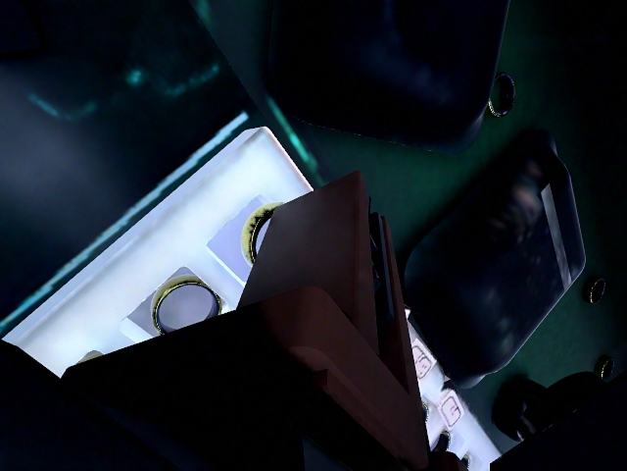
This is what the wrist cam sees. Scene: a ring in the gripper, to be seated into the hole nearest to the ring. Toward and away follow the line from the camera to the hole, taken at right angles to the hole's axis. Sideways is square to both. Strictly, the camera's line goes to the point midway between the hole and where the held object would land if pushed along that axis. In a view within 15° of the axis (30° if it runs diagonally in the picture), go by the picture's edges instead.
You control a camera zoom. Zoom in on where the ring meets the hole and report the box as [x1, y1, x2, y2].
[160, 110, 420, 370]
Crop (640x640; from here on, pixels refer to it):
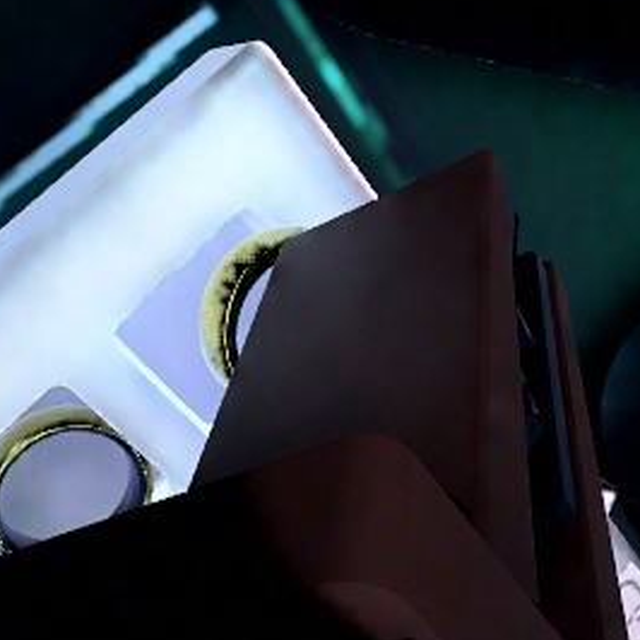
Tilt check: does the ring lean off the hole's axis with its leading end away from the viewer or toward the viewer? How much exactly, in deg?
5° toward
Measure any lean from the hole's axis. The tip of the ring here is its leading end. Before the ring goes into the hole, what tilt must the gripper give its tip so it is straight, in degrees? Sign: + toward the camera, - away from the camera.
-5°
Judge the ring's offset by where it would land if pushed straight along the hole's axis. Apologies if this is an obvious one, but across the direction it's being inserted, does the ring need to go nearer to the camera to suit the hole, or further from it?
further
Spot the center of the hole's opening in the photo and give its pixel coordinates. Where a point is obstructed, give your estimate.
(243, 332)
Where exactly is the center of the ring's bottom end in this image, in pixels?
(283, 315)
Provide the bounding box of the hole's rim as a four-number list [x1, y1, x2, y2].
[107, 199, 360, 459]
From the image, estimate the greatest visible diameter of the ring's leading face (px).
184
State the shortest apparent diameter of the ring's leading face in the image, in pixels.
158
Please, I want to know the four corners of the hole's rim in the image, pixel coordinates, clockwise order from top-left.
(107, 334), (253, 199), (360, 331), (234, 459)
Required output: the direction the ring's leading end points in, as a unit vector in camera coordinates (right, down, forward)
[-0.55, -0.23, 0.81]
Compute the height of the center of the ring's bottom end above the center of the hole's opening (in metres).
0.016
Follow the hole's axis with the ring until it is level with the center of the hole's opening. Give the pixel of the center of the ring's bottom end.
(240, 292)
